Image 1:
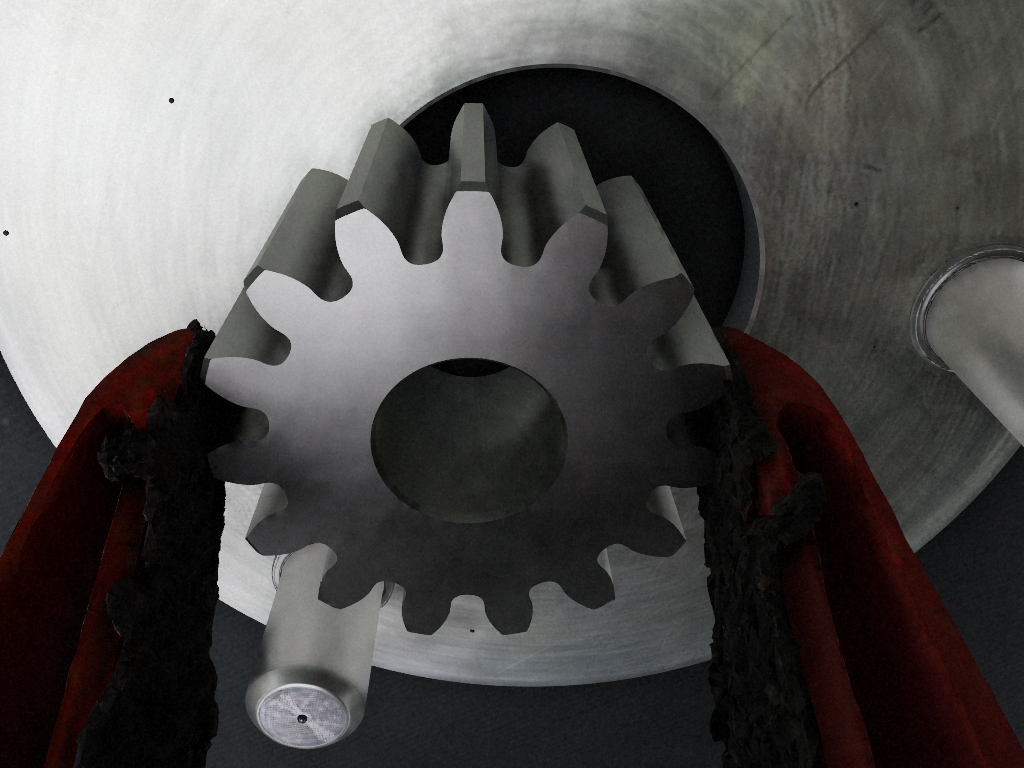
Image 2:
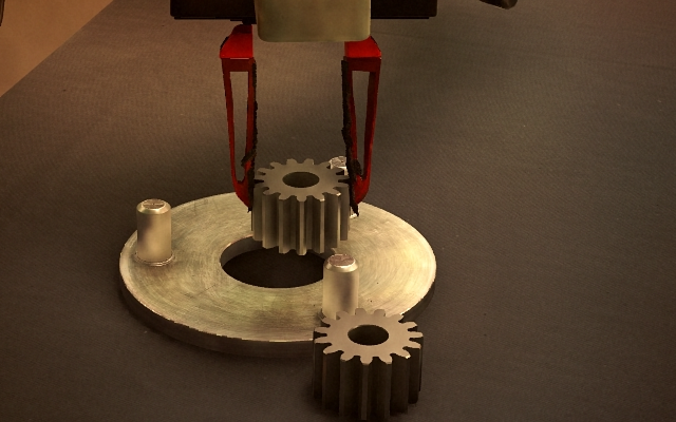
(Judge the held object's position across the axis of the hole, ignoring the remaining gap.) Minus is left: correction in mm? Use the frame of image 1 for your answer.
9 mm

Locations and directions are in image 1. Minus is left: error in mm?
-9 mm

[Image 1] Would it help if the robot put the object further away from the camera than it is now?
Yes
